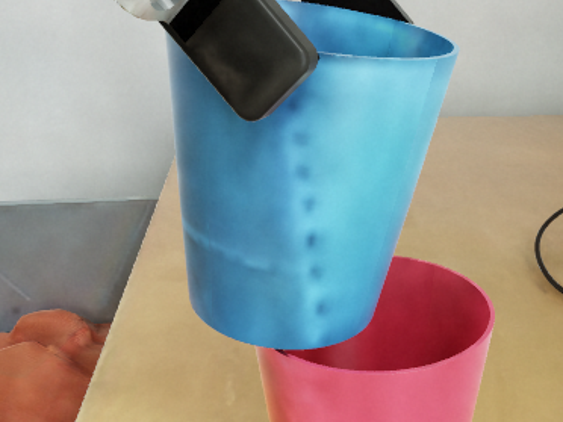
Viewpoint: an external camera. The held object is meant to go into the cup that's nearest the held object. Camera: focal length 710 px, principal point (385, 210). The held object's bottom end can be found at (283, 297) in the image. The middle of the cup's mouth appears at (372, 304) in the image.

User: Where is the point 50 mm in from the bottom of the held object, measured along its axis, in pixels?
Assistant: (301, 144)

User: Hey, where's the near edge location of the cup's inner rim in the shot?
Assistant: (380, 371)

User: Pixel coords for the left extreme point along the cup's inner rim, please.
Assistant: (253, 306)

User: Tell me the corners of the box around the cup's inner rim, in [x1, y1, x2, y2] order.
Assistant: [254, 255, 489, 371]

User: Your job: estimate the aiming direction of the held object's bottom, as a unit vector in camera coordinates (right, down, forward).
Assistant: [-0.16, 0.91, 0.38]

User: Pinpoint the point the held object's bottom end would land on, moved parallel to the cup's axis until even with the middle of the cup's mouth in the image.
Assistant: (284, 309)

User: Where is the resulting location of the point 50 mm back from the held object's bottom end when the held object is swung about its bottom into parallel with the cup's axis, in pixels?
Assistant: (278, 140)

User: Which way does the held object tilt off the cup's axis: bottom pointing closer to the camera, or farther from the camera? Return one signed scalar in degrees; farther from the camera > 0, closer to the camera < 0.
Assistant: 2

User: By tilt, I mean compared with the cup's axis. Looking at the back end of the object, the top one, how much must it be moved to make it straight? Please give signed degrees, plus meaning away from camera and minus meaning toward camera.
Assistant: +2°

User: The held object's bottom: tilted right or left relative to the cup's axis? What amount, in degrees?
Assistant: left, 8 degrees

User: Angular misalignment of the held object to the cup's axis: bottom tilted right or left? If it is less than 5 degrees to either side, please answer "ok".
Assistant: left
